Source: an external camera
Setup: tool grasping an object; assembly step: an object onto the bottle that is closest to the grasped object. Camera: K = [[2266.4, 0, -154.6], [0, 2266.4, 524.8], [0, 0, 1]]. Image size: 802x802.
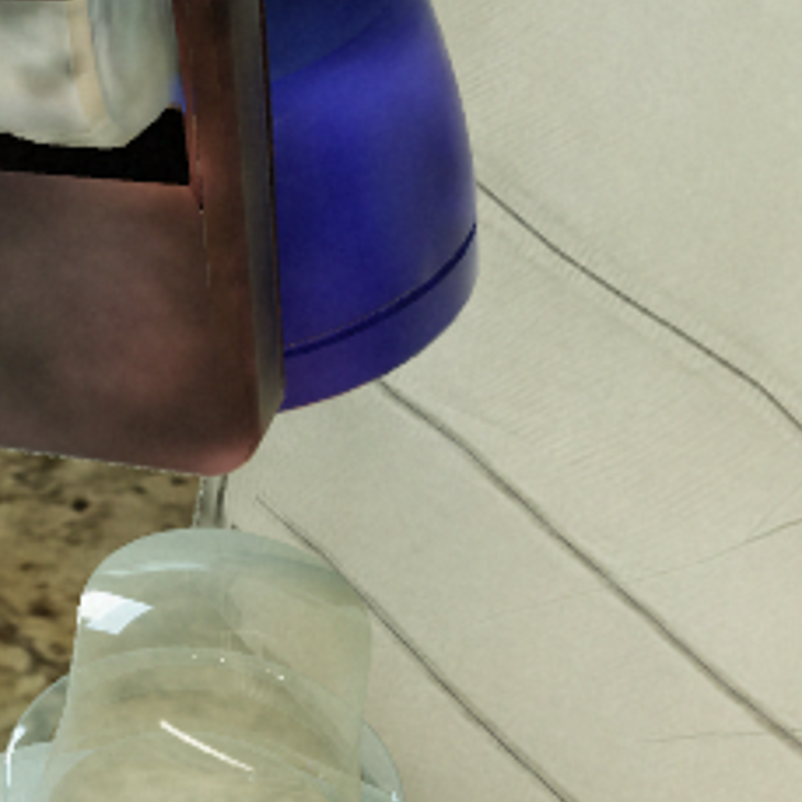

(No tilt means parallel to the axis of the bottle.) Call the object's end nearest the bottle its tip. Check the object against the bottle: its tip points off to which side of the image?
Right
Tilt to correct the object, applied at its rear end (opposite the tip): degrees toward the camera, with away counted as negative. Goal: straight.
4°
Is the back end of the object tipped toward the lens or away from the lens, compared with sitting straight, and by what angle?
Away from the lens, 4°
